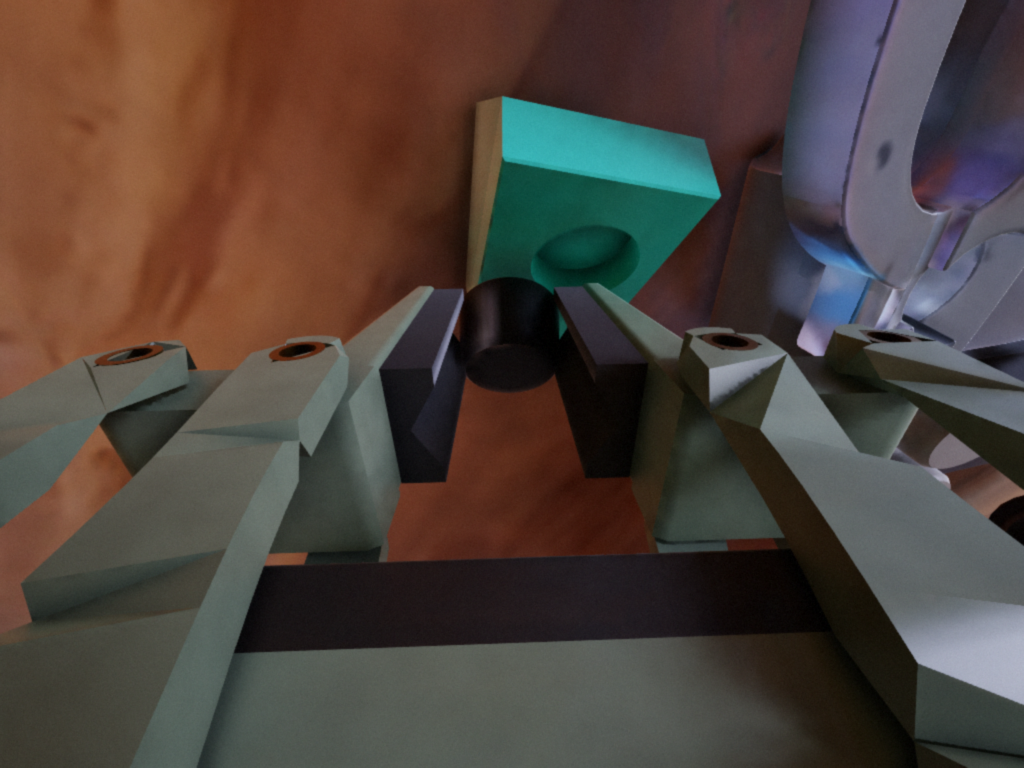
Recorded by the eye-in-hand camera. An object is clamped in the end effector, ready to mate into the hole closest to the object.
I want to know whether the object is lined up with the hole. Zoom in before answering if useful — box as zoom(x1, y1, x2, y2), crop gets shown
zoom(360, 60, 740, 440)
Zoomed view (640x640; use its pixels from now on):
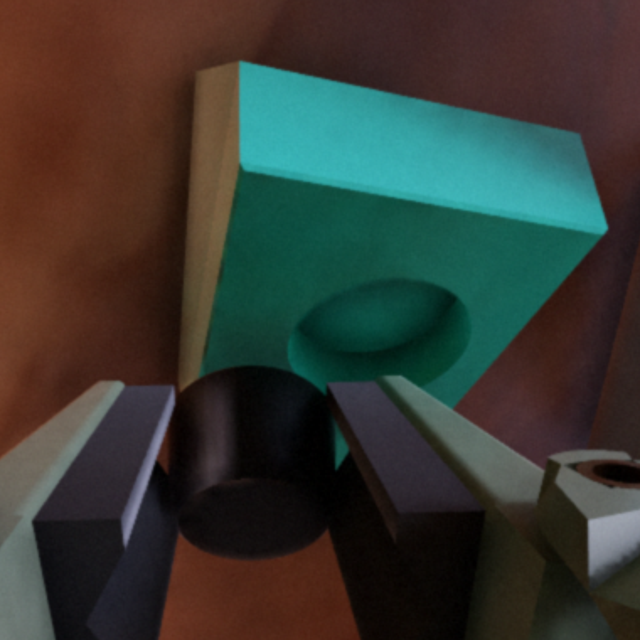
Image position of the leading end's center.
(250, 428)
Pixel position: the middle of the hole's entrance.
(377, 346)
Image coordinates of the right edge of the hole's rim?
(470, 338)
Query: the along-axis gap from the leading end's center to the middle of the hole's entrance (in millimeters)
15.7 mm
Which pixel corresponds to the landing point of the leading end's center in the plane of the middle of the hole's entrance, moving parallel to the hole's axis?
(249, 352)
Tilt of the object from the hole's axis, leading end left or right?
Left
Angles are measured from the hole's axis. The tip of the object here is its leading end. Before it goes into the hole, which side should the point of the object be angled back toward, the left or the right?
It should be angled back toward the right.
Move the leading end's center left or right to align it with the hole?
Right
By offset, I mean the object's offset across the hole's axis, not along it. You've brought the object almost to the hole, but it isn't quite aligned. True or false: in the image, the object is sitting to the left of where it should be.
True
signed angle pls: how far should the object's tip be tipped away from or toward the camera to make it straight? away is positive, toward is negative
-9°
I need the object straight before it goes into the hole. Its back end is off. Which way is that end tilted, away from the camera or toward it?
Toward the camera.
